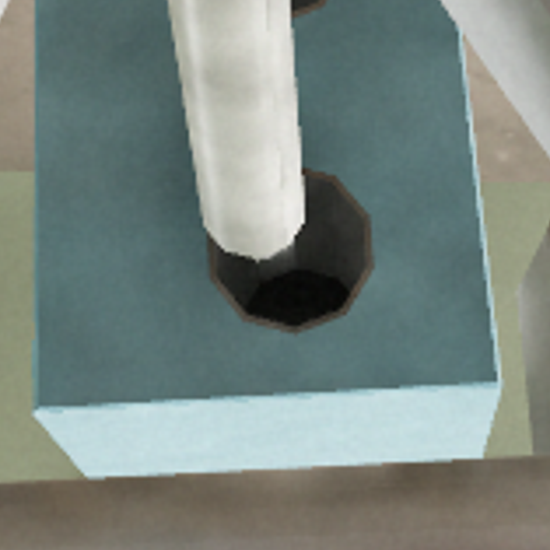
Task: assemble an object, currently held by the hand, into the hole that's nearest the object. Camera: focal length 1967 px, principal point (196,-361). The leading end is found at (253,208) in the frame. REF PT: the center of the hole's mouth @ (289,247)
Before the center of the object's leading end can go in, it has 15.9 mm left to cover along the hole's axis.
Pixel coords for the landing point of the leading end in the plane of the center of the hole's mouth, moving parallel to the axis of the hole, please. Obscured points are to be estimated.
(262,254)
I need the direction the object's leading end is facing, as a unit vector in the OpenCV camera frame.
[0.07, 0.66, 0.75]
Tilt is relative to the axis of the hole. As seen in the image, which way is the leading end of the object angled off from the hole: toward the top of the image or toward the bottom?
bottom
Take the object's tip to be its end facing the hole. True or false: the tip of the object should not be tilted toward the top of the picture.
False
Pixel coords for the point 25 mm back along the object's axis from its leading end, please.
(237,63)
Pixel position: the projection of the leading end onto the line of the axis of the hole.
(282,200)
